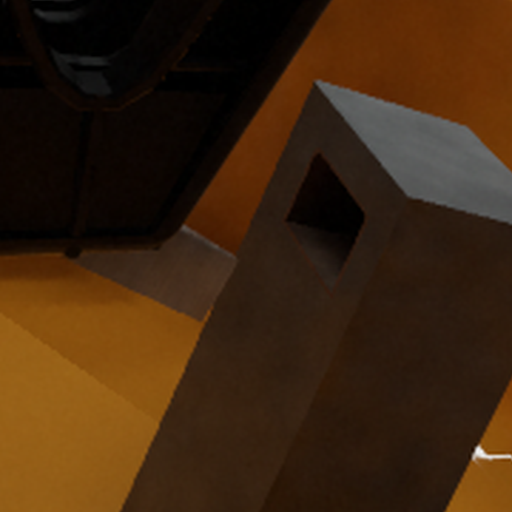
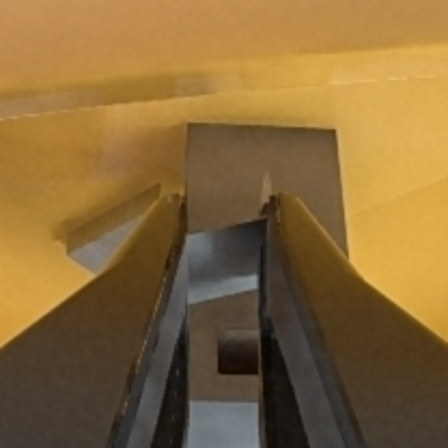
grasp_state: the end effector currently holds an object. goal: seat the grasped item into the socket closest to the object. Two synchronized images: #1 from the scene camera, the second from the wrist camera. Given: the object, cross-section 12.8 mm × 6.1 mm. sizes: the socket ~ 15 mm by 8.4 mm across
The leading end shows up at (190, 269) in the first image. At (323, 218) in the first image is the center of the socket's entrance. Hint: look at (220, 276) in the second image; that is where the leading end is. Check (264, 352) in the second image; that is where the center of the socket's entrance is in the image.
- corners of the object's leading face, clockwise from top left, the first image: (179, 221), (239, 259), (201, 323), (144, 279)
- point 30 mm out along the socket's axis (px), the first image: (11, 142)
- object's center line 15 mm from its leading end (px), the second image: (222, 238)
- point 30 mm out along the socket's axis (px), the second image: (285, 237)
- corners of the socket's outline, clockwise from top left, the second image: (217, 328), (310, 331), (313, 376), (217, 374)
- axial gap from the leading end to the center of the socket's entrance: 13.9 mm
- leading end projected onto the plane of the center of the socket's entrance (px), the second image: (215, 326)
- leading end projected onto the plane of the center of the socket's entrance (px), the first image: (329, 298)
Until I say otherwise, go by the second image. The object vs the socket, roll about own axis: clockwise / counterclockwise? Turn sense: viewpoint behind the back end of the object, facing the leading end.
counterclockwise
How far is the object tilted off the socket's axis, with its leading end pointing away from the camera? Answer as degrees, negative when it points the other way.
15.2
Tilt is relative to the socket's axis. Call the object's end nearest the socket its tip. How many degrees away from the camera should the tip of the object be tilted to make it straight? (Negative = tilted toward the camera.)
-15.2°
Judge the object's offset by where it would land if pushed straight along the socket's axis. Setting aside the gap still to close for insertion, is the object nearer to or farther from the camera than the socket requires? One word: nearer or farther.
farther
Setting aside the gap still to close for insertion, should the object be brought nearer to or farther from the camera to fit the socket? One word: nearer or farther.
nearer
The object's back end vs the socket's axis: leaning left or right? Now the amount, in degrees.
0.0°
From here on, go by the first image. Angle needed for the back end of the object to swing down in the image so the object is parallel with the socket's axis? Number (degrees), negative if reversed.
13.0
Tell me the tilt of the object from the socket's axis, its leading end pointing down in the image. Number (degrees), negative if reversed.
13.0
